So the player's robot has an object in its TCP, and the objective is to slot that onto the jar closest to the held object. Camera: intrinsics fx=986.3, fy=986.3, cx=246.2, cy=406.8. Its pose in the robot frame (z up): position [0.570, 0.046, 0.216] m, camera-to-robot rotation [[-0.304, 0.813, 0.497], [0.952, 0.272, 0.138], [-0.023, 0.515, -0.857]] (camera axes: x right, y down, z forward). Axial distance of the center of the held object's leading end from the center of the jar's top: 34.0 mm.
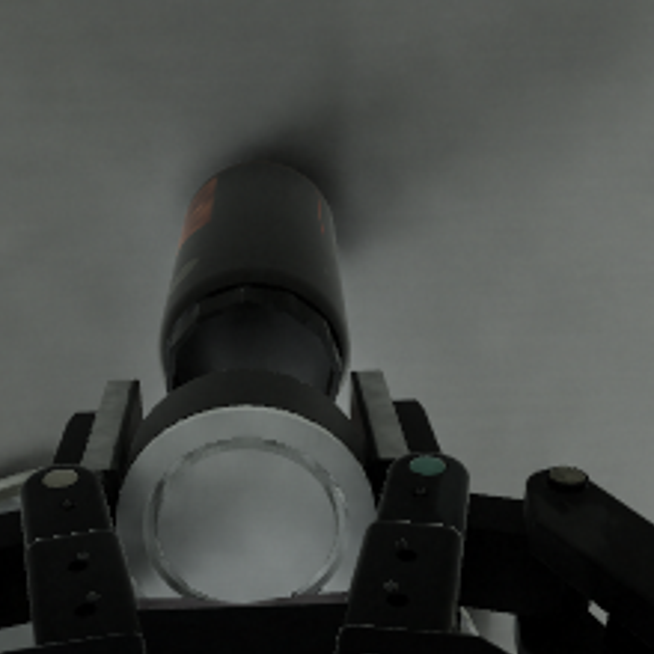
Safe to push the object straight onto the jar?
No. Tilt the object's rear end 7.0° away from the camera, pivoting on its leading end. Then guide it straight on.
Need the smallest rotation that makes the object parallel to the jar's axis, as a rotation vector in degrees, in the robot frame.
[-1, 7, 0]
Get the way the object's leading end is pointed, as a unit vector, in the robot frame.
[0.12, 0.02, -0.99]
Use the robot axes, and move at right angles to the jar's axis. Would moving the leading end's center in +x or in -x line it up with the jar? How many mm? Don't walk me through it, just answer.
0.3 mm -x
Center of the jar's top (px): (252, 380)
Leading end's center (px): (246, 479)
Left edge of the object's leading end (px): (126, 475)
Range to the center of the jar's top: 19.9 cm
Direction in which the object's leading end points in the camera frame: [0.01, -0.41, 0.91]
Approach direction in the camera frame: [0.02, -0.51, 0.86]
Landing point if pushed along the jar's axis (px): (250, 381)
